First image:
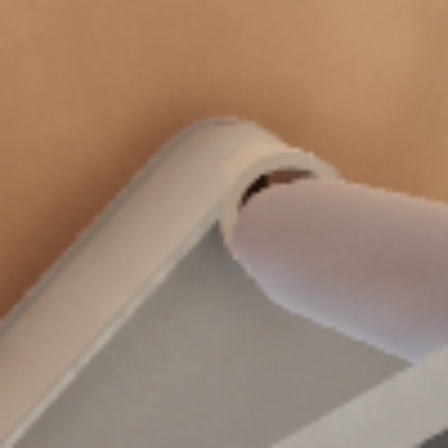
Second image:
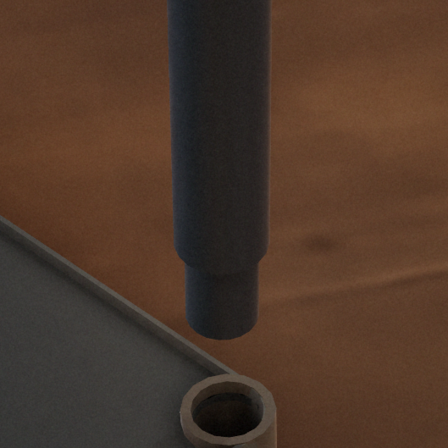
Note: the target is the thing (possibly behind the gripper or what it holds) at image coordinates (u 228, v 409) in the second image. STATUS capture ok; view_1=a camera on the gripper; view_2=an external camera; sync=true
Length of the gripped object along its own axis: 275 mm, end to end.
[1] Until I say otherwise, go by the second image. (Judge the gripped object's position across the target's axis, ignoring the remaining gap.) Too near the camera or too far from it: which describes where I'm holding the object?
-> Too far from it.
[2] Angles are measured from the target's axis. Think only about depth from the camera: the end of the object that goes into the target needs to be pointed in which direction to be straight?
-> Toward the camera
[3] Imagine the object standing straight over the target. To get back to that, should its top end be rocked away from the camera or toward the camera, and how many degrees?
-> Away from the camera, 2 degrees.
